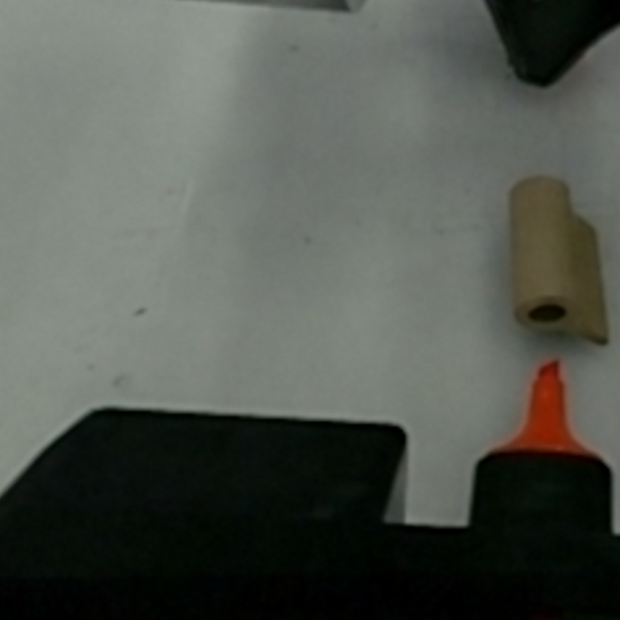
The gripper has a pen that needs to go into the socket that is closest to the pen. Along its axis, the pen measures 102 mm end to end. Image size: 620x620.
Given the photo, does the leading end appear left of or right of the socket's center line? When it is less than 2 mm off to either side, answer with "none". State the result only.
none
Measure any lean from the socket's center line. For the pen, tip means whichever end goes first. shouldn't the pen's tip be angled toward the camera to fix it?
yes
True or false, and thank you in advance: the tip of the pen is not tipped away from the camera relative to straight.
False
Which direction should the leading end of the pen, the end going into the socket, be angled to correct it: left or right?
left
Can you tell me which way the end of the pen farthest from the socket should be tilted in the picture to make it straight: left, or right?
Right
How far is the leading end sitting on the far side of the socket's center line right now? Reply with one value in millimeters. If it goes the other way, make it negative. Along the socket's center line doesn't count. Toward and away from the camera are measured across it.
-1.7
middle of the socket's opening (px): (547, 313)
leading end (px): (550, 361)
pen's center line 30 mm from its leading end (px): (543, 486)
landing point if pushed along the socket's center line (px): (546, 309)
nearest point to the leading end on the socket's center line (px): (551, 364)
